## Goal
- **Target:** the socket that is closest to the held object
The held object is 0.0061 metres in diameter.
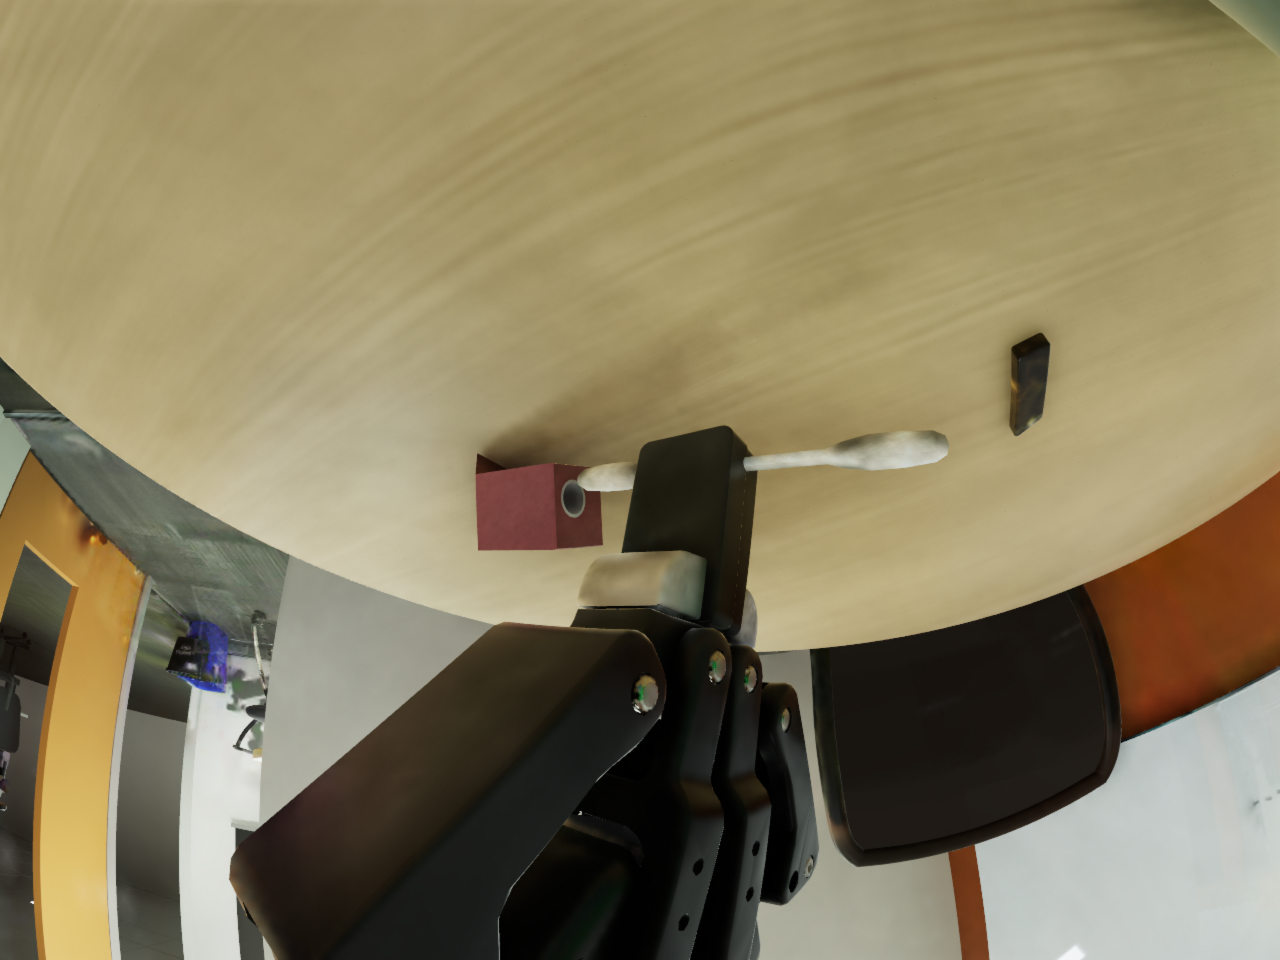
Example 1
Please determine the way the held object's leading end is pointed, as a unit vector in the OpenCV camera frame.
[-0.78, 0.07, 0.62]

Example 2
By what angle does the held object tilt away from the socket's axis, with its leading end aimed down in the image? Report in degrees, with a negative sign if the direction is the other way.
-1

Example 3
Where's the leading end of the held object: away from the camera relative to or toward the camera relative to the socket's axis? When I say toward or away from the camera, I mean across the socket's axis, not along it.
Toward

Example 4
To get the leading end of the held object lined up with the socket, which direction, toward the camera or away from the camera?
Away

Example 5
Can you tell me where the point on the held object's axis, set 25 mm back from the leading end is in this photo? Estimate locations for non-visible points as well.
[666, 471]

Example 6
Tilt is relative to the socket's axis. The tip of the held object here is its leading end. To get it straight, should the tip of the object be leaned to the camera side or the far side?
Lean it 6° to the camera side.

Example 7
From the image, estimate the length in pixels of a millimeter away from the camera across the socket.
2.6

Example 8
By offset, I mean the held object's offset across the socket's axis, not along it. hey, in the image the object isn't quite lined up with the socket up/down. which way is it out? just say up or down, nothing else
up

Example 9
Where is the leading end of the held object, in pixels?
[580, 480]

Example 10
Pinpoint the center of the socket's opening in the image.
[573, 498]

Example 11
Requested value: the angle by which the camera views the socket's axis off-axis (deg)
51

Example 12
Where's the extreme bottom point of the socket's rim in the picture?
[575, 514]

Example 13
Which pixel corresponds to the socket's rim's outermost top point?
[571, 482]

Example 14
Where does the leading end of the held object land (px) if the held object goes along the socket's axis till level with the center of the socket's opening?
[565, 482]
